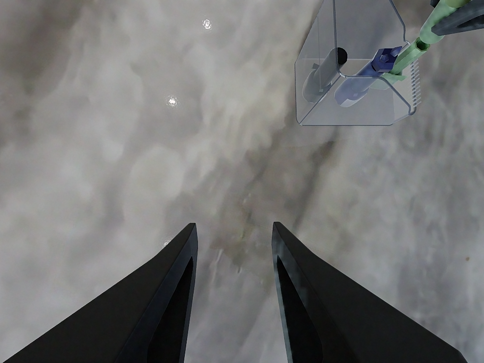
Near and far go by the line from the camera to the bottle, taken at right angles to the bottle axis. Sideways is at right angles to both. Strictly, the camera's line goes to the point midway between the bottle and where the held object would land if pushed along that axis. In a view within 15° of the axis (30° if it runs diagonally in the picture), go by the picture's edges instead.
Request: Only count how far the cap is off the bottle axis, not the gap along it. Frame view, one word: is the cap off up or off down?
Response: up
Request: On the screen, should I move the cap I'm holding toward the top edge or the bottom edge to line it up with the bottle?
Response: bottom
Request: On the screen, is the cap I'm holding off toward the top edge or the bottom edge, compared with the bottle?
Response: top
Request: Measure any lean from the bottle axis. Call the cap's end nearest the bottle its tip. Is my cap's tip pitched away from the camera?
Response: Yes.
